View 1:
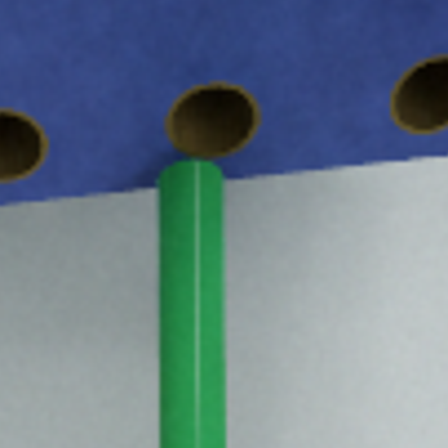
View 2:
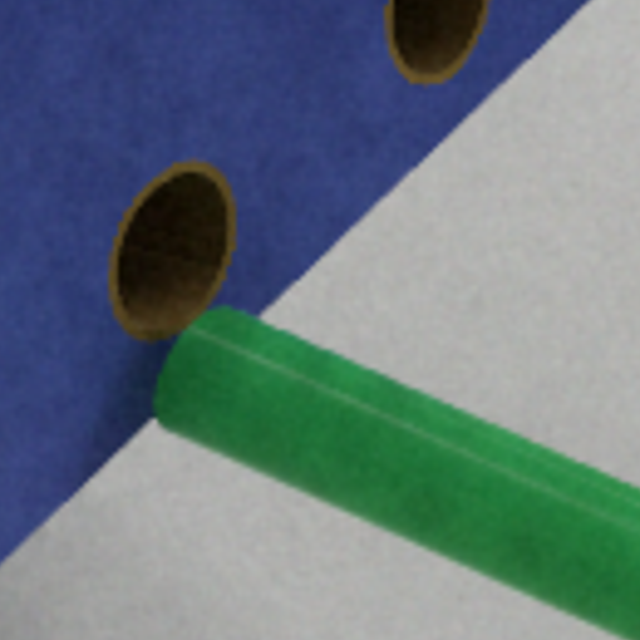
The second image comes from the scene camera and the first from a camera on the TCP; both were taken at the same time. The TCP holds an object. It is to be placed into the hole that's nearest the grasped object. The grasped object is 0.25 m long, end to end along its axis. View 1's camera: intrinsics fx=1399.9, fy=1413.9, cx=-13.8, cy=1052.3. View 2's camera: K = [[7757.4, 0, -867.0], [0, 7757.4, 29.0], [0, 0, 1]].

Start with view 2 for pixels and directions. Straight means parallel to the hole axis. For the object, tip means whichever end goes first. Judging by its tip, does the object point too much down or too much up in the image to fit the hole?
up
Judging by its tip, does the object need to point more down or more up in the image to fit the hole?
down
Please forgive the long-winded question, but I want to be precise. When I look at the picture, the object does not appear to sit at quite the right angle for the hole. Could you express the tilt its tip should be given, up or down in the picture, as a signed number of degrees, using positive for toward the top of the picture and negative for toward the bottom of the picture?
-8.5°
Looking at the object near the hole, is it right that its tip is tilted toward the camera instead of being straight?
Yes
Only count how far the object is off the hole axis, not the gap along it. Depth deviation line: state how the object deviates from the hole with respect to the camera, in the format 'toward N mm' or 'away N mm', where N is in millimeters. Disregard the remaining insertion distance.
away 2.2 mm
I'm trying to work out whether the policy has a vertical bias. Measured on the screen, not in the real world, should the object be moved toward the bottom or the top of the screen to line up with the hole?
Top
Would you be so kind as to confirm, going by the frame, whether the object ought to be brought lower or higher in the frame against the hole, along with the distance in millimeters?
Higher, 6.3 mm
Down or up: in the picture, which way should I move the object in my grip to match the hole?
up
